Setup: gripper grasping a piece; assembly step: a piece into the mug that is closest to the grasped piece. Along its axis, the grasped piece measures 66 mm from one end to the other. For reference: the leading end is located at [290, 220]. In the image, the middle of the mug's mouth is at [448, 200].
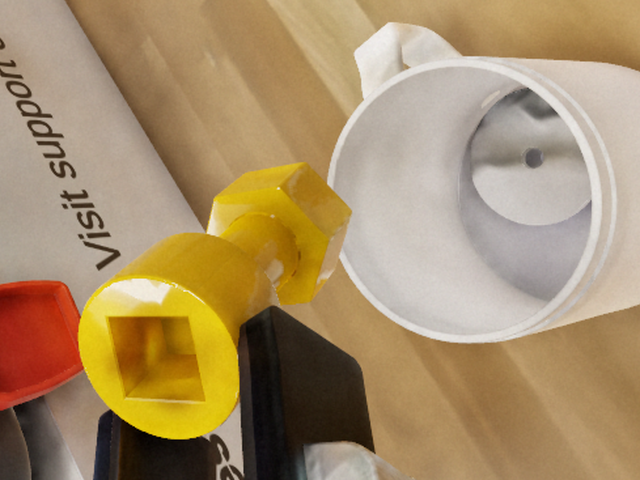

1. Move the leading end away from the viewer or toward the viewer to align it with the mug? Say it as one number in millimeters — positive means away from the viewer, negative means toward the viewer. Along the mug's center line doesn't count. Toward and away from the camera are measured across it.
-23.7

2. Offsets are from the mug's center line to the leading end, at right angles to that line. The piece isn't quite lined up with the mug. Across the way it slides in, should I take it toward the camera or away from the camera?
toward

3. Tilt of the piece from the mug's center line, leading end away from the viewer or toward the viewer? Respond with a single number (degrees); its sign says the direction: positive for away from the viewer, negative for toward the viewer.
+14

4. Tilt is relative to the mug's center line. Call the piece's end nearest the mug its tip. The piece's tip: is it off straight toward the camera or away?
Away, by 14°.

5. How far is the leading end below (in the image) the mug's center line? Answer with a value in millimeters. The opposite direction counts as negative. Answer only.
+1.4

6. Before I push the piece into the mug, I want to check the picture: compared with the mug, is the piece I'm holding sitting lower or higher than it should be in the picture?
lower

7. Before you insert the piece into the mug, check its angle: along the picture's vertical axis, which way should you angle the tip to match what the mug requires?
Down

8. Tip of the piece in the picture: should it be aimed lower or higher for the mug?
lower
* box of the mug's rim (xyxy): [333, 67, 591, 334]
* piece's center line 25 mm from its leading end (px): [249, 262]
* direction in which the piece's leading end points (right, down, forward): [0.45, -0.29, 0.84]

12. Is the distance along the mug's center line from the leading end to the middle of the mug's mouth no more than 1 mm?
no
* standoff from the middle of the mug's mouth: 27.6 mm
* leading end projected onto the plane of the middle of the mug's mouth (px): [356, 214]
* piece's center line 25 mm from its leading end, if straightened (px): [217, 226]
